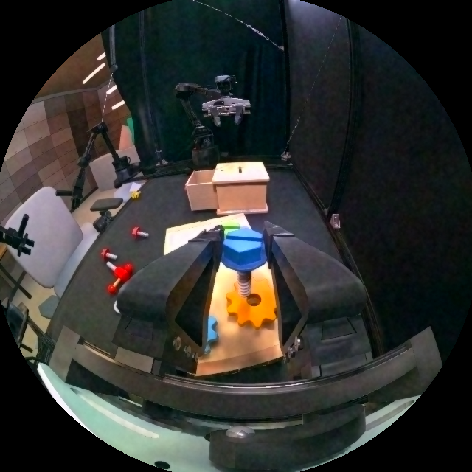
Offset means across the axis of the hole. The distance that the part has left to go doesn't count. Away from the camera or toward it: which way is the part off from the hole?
away
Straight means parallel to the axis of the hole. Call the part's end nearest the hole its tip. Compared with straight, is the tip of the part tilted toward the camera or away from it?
The tip is tilted 8° toward the camera.
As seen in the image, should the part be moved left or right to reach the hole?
Right
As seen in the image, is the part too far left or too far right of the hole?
Too far left
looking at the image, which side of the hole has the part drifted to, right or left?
left
